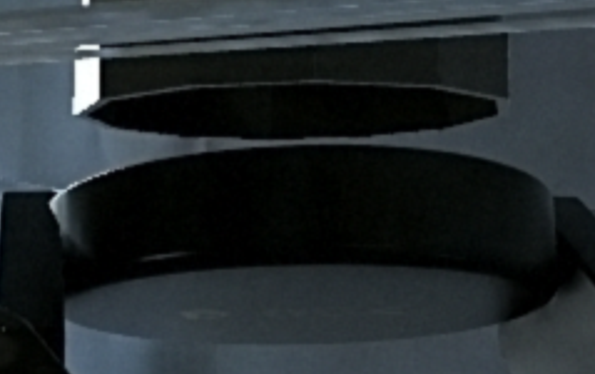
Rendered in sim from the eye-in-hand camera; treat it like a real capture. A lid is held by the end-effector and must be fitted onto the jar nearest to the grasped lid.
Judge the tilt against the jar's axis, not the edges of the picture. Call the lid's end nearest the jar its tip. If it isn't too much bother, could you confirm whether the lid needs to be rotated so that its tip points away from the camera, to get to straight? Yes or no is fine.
No
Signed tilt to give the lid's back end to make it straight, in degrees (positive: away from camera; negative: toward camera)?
+9.9°
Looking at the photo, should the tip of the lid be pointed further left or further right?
It should be pointed further right.
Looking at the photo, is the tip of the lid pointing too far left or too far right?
It's pointing too far left.
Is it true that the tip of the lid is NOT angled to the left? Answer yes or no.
no
